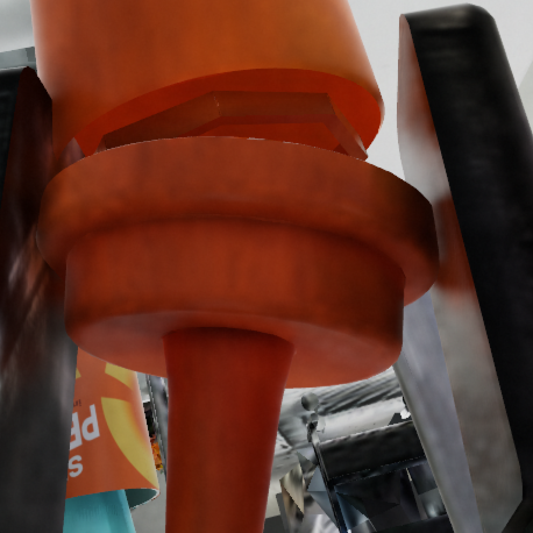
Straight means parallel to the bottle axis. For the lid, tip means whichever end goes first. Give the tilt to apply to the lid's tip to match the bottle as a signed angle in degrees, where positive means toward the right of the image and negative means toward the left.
-16°
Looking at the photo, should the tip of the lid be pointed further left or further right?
It should be pointed further left.
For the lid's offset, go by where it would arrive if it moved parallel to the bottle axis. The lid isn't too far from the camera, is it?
No, it isn't.
